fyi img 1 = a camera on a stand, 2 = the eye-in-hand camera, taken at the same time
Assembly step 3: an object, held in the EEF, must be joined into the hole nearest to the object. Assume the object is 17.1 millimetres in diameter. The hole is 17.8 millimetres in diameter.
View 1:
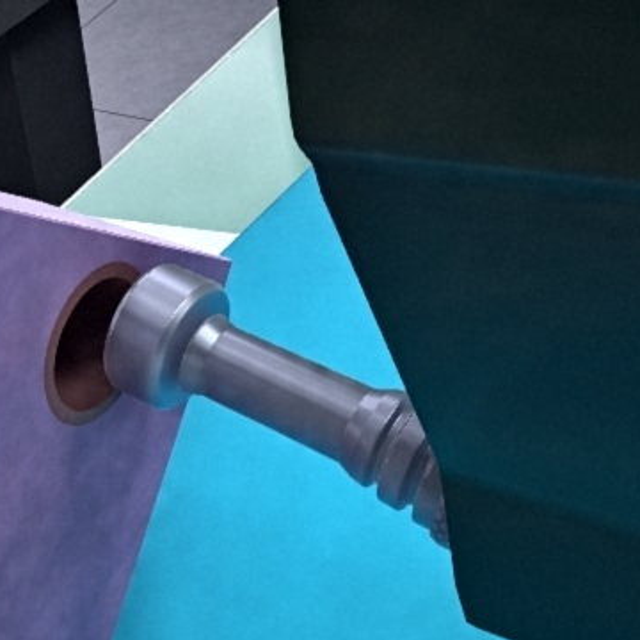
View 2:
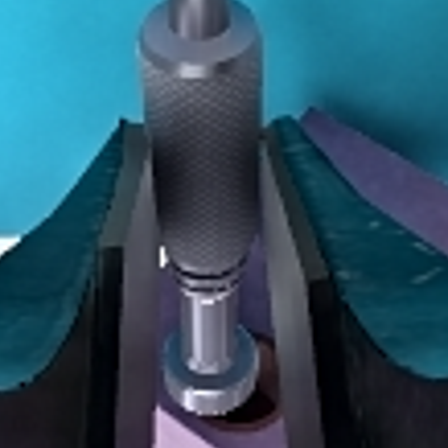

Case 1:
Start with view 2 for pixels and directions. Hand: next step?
Swing the object's tail end 7 degrees towards the camera, pivoting on its leading end. Move the object 5.6 mm right. Then slide it straight in.
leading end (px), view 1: (140, 325)
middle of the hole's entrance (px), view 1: (99, 345)
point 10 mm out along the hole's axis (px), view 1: (162, 370)
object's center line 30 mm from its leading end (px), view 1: (350, 422)
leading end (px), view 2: (210, 376)
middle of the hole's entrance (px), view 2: (240, 380)
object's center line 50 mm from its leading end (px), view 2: (205, 202)
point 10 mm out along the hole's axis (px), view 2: (241, 358)
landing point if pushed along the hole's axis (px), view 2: (210, 382)
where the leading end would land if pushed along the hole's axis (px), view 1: (125, 319)
